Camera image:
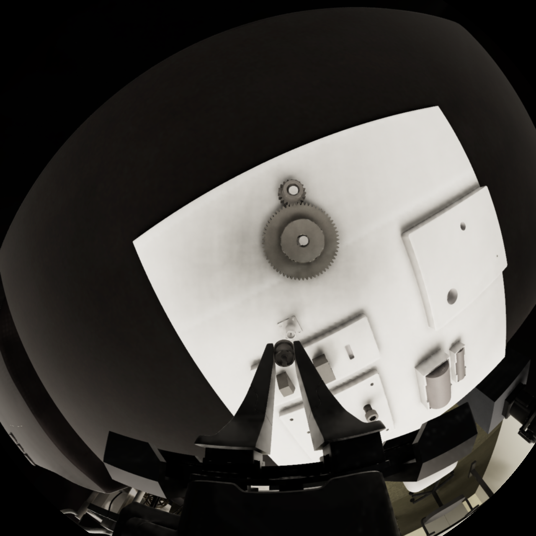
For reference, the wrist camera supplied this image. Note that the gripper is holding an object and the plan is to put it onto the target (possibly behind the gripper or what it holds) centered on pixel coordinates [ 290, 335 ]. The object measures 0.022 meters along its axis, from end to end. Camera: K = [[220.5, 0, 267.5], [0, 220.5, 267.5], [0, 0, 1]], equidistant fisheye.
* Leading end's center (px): [283, 348]
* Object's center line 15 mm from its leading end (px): [284, 358]
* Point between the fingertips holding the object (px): [281, 345]
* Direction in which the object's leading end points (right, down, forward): [0.04, -0.10, 0.99]
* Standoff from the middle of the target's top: 24.6 mm
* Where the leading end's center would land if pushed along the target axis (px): [283, 335]
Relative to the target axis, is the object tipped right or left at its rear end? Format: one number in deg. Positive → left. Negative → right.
0
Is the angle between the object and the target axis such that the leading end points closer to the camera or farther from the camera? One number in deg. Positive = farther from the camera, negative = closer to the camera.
0
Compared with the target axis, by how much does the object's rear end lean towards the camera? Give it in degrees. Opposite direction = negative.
0
